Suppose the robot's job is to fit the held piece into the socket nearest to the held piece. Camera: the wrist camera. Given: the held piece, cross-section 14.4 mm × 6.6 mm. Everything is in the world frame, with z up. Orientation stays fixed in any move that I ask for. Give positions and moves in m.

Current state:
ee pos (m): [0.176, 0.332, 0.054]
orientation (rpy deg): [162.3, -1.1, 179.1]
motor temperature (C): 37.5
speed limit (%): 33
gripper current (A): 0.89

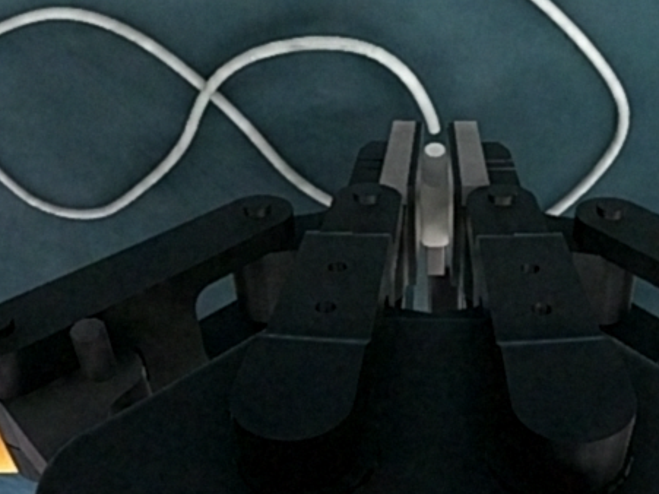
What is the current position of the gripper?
[0.176, 0.332, 0.054]

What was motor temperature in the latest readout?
37.5 C
